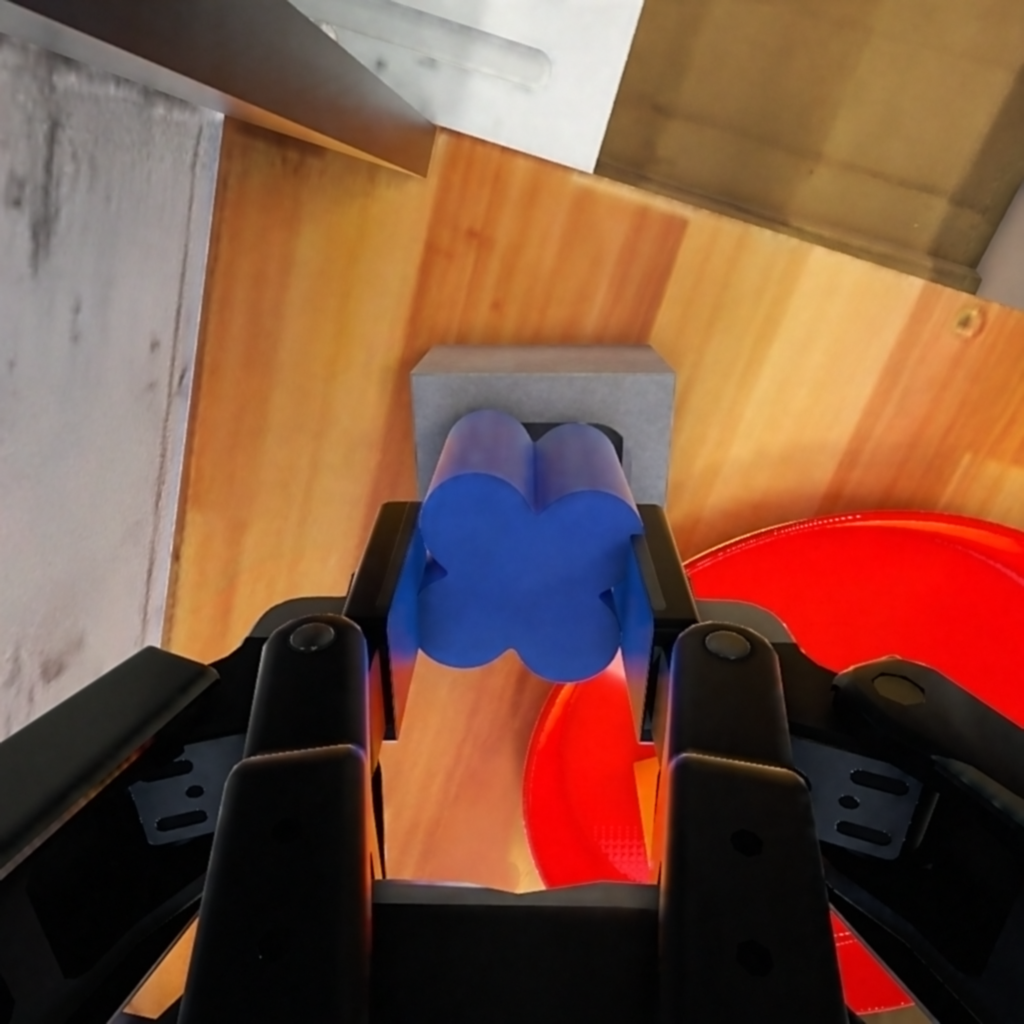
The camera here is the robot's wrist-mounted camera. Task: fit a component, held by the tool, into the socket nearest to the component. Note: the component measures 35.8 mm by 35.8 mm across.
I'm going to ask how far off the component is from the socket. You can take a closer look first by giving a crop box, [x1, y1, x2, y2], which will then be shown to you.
[340, 270, 700, 630]
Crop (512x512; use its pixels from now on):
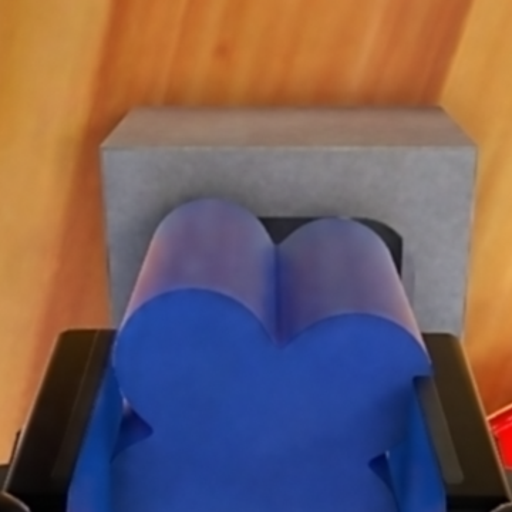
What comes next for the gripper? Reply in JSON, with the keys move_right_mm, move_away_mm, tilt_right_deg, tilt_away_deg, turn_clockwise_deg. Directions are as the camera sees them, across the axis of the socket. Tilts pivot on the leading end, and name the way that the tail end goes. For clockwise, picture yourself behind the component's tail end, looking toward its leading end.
{"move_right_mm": 4.7, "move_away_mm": 3.0, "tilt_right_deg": -1, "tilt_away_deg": -1, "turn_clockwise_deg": -9}
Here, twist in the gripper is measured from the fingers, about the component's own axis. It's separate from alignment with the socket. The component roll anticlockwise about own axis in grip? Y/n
No
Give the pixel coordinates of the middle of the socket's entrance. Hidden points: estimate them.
(293, 331)
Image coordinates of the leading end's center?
(262, 323)
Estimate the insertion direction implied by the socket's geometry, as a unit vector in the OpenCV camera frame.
[0.03, -0.37, 0.93]
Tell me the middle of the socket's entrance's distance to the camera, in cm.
15.7 cm
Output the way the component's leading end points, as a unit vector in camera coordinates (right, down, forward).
[0.02, -0.38, 0.92]
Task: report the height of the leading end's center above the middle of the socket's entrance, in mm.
5 mm
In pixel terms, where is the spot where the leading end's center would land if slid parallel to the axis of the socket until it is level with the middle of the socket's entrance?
(262, 313)
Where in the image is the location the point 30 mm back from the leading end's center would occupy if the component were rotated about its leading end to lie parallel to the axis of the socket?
(258, 411)
